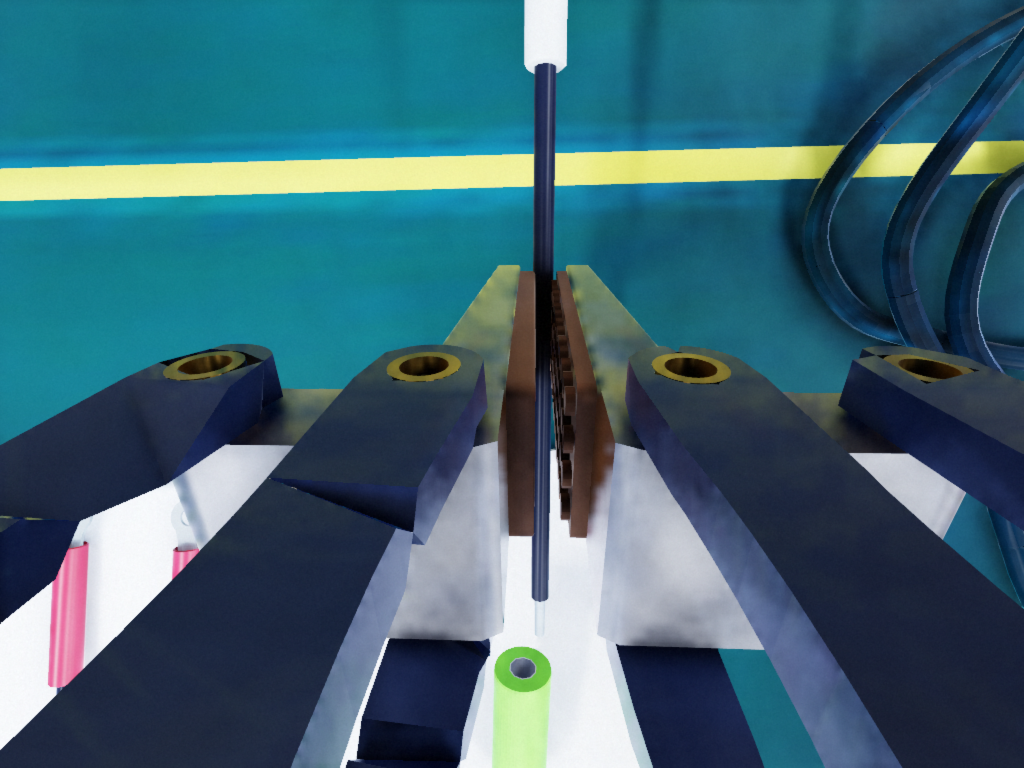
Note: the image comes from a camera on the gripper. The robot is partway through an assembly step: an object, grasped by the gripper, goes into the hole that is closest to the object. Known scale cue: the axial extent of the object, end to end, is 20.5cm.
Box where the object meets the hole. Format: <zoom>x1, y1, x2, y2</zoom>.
<zoom>470, 550, 650, 730</zoom>
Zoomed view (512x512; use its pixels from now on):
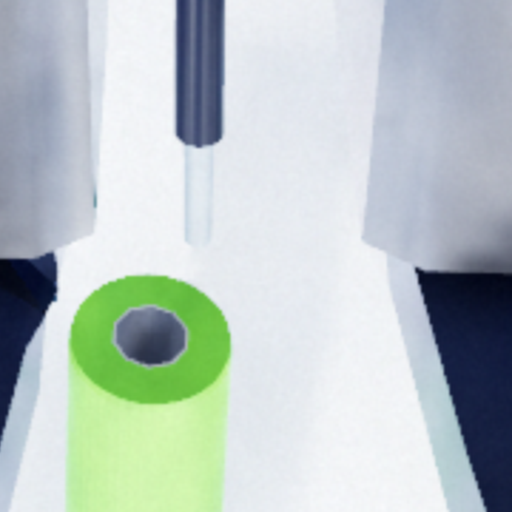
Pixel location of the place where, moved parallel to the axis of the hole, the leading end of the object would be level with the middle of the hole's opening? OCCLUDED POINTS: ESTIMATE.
(193, 320)
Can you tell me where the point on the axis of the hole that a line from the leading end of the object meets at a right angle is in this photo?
(153, 251)
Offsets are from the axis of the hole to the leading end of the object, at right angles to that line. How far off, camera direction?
2.0 mm too far from the camera.
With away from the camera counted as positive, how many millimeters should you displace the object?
-2.0 mm
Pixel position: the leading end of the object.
(197, 237)
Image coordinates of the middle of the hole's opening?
(150, 335)
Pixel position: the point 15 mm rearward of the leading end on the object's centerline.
(199, 76)
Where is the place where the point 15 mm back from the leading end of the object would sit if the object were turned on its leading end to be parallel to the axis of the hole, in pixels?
(205, 78)
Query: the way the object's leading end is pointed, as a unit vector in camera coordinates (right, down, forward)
[0.00, 0.98, 0.22]
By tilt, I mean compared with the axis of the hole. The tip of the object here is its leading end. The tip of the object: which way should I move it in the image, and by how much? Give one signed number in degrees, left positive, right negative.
2°
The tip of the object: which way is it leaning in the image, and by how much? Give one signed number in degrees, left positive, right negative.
-2°
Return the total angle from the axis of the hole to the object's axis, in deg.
2°
